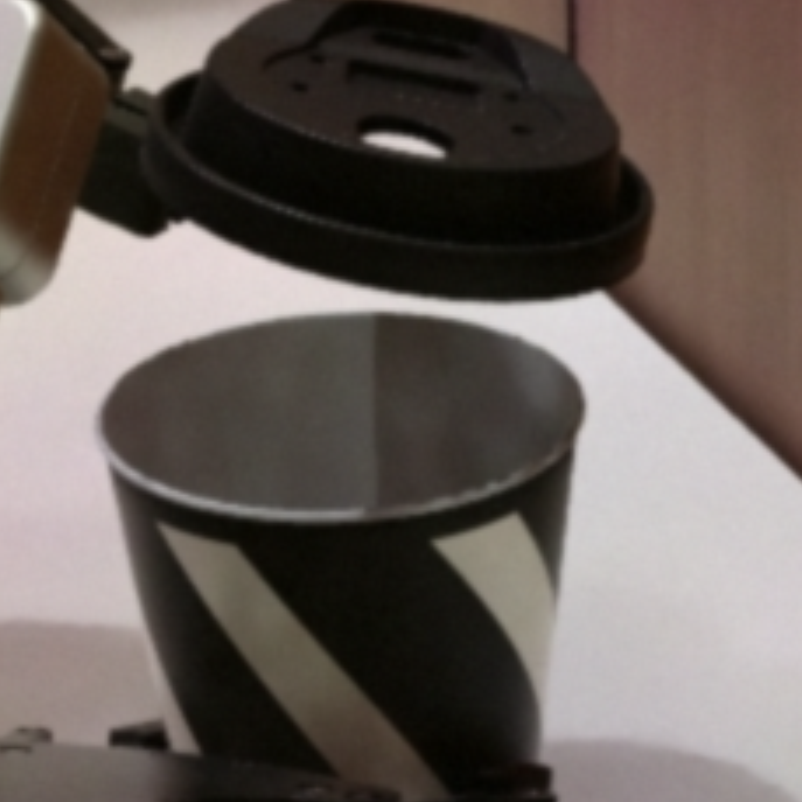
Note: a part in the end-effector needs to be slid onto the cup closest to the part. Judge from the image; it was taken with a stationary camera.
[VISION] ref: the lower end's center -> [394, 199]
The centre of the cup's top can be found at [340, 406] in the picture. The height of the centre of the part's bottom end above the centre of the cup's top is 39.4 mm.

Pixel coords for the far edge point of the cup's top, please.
[337, 309]

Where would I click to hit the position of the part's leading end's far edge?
[388, 114]

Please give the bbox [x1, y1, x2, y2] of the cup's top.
[94, 309, 587, 514]

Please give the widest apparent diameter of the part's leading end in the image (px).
514 px

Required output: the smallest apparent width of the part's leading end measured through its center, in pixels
175 px

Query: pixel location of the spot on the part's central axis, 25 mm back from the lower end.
[420, 64]

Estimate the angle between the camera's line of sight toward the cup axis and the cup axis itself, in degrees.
66 degrees

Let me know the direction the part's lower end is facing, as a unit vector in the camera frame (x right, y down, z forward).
[-0.19, 0.89, 0.41]

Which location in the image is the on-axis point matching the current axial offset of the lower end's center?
[330, 201]

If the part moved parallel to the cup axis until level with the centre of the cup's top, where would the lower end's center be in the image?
[402, 405]

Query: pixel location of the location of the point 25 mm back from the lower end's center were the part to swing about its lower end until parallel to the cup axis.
[388, 63]

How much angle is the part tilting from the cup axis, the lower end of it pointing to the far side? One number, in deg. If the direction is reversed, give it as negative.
-1

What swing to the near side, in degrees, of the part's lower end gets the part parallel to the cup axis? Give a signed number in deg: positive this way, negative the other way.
-1
